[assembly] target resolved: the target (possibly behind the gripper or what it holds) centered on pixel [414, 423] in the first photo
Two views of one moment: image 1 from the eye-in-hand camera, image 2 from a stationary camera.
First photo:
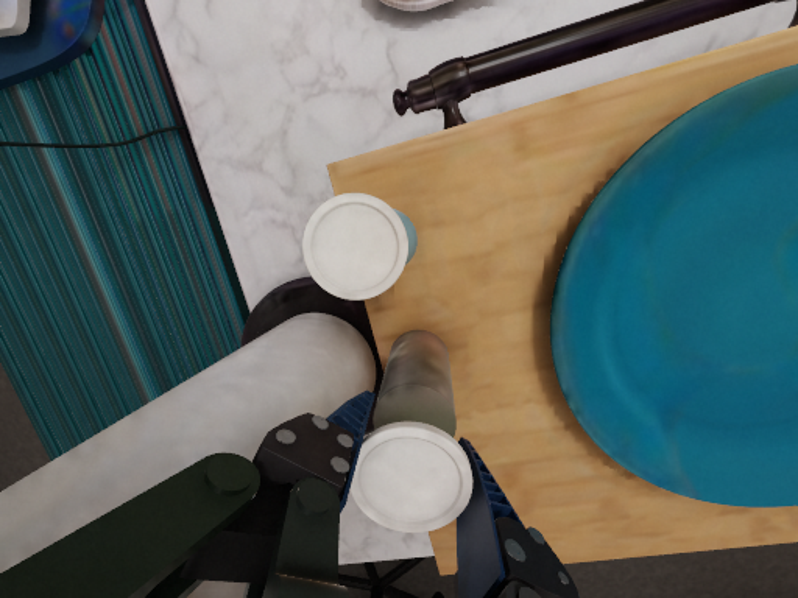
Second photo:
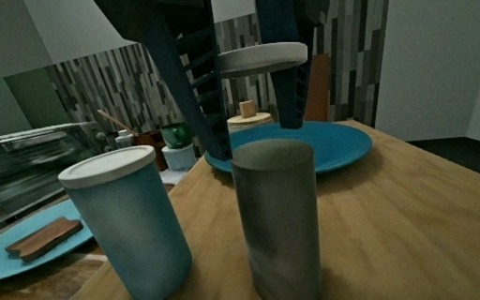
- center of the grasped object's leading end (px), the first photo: x=410, y=472
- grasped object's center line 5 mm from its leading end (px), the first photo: x=409, y=483
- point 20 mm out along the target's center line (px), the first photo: x=411, y=452
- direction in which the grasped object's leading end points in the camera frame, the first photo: [0.09, -0.22, 0.97]
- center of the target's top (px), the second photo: x=269, y=150
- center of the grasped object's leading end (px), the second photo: x=253, y=71
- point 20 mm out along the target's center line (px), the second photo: x=265, y=107
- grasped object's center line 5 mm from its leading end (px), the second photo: x=251, y=58
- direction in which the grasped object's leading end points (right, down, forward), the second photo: [0.15, 0.94, 0.32]
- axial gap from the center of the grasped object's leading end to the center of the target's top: 35 mm
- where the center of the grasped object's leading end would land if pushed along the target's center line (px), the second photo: x=262, y=150
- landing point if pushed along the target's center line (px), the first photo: x=415, y=416
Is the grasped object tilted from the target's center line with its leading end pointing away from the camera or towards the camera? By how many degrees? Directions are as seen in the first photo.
0.1 degrees away
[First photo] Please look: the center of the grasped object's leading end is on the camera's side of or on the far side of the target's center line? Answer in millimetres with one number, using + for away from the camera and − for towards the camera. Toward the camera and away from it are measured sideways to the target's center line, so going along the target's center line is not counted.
-4
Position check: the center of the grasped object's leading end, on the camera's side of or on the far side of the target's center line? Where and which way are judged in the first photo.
camera's side
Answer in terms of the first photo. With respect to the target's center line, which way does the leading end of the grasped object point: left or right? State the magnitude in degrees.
0.7 degrees left
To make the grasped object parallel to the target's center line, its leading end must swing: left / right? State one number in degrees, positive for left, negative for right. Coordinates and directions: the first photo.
-0.7
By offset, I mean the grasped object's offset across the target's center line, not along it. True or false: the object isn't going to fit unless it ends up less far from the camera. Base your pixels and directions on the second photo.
True
